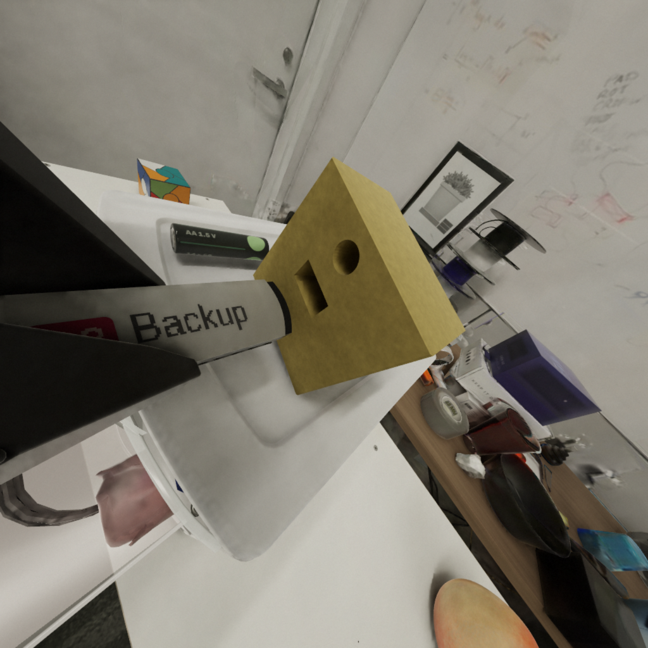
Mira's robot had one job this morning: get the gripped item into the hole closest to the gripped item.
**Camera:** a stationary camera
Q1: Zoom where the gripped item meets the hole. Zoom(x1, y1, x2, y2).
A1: zoom(80, 150, 370, 440)
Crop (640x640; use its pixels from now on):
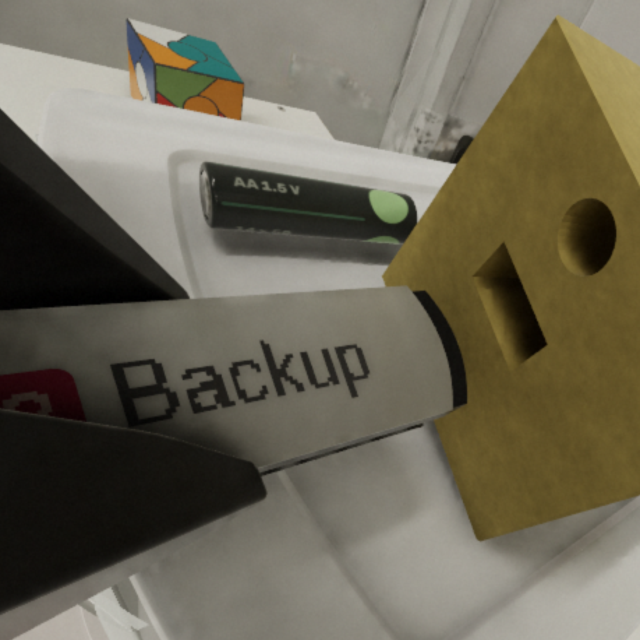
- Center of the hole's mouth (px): (507, 308)
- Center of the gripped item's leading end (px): (446, 353)
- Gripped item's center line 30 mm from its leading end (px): (219, 397)
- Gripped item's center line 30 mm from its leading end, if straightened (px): (215, 380)
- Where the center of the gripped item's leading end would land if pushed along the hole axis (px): (511, 345)

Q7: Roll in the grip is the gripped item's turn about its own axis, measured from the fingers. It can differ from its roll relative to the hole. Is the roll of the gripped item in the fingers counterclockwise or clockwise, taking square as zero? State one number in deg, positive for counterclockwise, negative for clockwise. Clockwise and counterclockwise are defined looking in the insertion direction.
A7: -14

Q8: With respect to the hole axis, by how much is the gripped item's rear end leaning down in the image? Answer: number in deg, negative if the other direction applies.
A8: +3

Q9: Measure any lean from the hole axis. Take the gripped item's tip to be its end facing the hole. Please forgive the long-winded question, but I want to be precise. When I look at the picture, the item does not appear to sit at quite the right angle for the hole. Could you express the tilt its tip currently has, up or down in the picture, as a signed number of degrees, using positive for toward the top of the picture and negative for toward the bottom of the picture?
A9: +3°

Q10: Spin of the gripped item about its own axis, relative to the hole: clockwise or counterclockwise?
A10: Clockwise

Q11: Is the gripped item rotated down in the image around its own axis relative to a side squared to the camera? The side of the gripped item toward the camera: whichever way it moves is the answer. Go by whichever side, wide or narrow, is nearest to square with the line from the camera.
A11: No

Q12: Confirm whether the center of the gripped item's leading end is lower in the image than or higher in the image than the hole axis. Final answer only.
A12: Lower

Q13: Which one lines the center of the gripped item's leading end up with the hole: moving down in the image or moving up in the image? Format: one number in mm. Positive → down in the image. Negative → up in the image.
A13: -7
